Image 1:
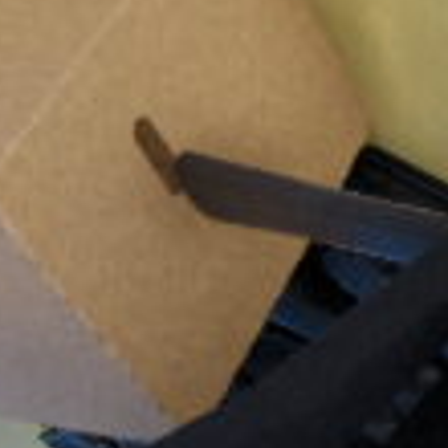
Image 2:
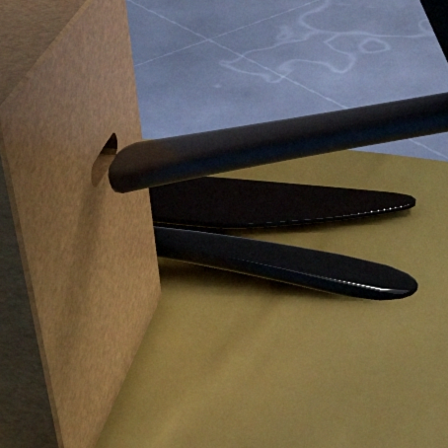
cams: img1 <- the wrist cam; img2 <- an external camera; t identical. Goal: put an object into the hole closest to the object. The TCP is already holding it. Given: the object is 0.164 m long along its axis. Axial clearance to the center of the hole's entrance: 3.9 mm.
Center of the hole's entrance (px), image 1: (160, 156)
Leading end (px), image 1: (192, 183)
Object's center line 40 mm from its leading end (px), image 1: (380, 229)
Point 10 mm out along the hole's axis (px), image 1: (209, 154)
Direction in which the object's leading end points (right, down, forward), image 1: [-0.65, -0.06, 0.76]
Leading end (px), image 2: (117, 169)
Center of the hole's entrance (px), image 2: (104, 159)
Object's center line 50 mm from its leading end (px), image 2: (404, 120)
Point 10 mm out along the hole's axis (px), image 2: (159, 162)
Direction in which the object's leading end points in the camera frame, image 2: [-0.93, 0.14, 0.35]
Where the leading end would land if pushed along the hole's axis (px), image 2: (95, 168)
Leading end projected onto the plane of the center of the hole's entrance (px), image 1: (173, 184)
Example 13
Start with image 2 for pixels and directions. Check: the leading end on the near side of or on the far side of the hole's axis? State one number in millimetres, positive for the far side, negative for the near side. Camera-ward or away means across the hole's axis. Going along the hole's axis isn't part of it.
-4.8
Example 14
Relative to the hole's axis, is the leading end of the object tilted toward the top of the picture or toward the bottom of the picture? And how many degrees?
Down, 12°
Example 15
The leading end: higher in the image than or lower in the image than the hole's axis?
Lower
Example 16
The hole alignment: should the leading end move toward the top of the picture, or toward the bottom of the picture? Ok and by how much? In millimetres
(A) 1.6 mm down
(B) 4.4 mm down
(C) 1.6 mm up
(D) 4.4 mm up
C
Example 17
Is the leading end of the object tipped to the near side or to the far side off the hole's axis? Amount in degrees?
Far side, 7°
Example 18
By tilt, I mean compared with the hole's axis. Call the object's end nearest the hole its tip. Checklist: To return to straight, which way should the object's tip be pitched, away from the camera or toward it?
The tip should be pitched 7° toward the camera.
